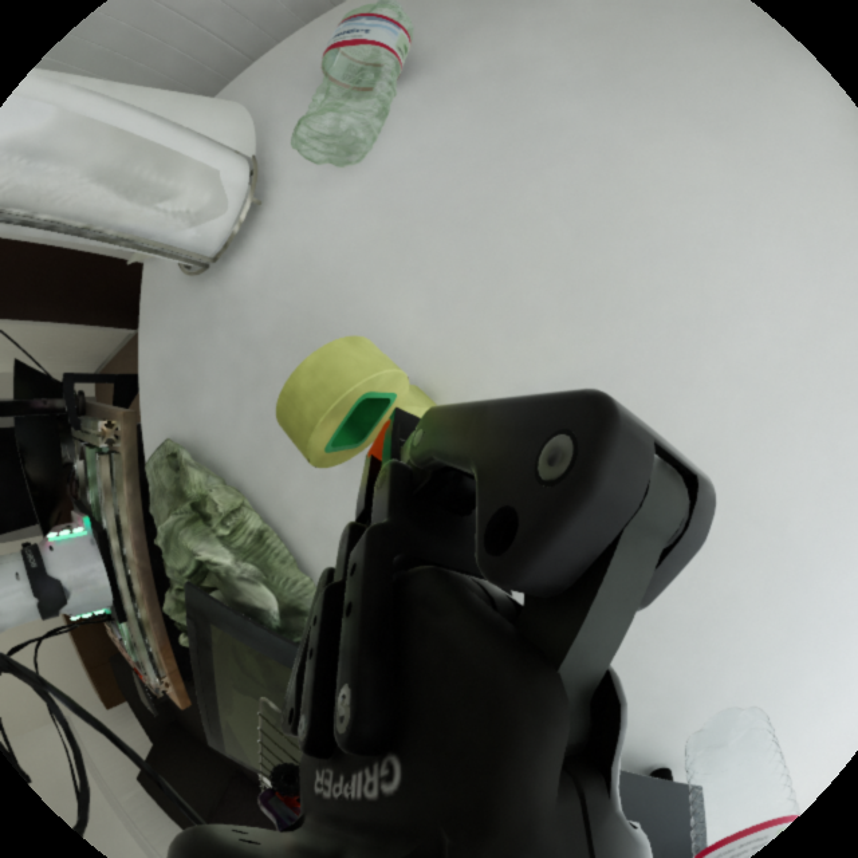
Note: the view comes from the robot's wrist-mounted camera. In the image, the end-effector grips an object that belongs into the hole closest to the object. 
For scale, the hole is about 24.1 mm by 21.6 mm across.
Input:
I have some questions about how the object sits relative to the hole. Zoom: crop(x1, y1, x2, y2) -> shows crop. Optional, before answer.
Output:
crop(260, 350, 400, 490)
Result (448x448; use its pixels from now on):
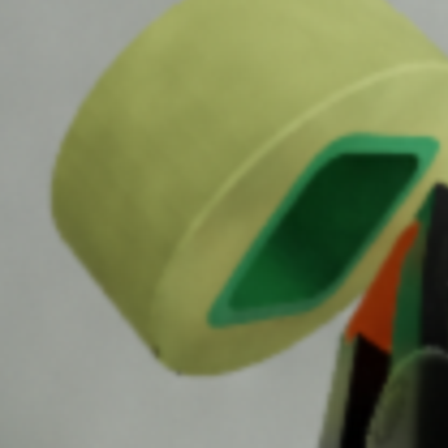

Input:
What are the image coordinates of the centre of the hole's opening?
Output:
(325, 231)

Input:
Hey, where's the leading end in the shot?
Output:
(392, 262)

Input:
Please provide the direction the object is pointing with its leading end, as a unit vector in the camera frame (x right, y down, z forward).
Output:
[-0.82, -0.57, 0.06]

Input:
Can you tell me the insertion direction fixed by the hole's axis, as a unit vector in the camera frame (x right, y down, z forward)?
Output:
[-0.69, -0.67, 0.27]

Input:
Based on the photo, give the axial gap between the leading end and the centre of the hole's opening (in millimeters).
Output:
8 mm

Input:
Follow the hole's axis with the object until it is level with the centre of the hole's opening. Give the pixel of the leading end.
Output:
(351, 219)

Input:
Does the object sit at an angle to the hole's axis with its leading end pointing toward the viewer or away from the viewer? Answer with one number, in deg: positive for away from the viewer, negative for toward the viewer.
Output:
-11

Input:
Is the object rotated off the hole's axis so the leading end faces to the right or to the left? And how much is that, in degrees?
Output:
Left, 11°

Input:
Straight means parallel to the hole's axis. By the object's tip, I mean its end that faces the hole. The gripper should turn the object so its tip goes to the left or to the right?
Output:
So the tip goes to the right.

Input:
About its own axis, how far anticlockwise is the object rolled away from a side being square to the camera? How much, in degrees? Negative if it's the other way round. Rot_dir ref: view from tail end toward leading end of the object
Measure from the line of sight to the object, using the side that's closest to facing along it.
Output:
30

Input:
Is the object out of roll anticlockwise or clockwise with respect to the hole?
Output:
Anticlockwise

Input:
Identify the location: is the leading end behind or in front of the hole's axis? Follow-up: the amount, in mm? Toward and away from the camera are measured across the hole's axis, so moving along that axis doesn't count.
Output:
Behind, 3 mm

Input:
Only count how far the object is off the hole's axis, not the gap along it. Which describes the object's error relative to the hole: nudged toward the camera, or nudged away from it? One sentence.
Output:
It's nudged away from the camera.

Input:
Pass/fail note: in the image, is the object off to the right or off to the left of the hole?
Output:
Off to the right

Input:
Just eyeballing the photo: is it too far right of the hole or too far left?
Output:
It's too far right.
